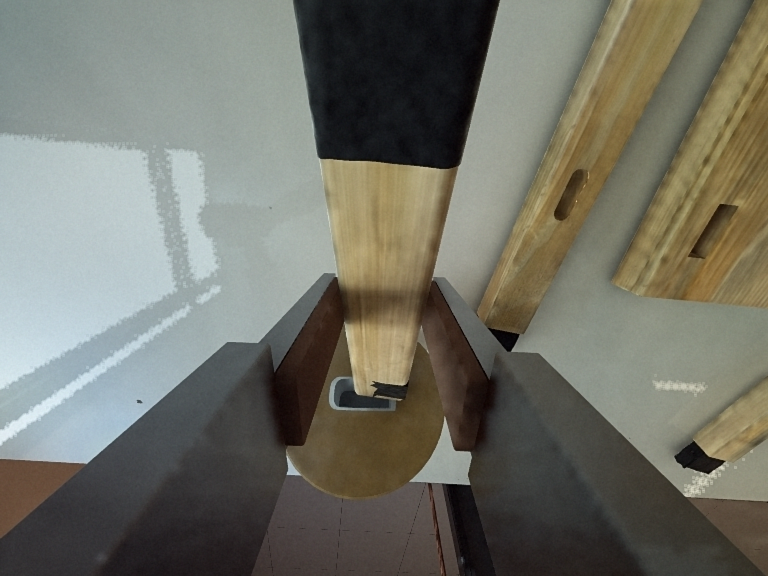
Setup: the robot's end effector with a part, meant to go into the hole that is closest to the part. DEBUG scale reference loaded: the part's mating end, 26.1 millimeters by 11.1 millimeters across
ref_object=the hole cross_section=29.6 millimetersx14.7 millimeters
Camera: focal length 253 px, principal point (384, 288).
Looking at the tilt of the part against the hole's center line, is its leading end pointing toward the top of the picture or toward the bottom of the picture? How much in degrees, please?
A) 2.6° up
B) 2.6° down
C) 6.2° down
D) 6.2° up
C
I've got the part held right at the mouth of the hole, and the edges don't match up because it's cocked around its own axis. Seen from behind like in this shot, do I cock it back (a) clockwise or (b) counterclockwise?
b
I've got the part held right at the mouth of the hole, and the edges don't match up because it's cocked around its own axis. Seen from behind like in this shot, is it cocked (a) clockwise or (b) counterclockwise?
a
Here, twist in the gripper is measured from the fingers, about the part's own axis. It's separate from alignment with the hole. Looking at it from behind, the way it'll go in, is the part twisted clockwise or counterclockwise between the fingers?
clockwise
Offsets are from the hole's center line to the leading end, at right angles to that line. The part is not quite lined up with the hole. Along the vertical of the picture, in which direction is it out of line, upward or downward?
Upward
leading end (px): (380, 388)
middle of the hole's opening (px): (362, 392)
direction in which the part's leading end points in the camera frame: [-0.03, 0.68, 0.73]
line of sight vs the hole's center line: 14.3°
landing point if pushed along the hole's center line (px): (380, 390)
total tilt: 6.2°
